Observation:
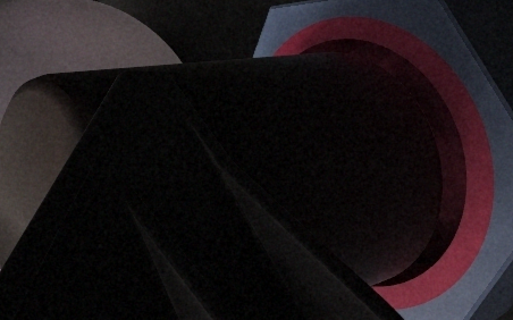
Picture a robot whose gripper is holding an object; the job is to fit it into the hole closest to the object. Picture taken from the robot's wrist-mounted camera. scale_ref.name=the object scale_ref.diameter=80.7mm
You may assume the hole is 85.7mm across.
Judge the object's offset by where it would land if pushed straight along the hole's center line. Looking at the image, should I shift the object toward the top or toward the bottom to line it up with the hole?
Shift it toward the top of the image.

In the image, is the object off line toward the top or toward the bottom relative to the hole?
Toward the bottom

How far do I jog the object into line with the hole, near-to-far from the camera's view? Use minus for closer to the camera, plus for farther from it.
-3.8 mm

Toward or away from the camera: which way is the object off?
Away from the camera
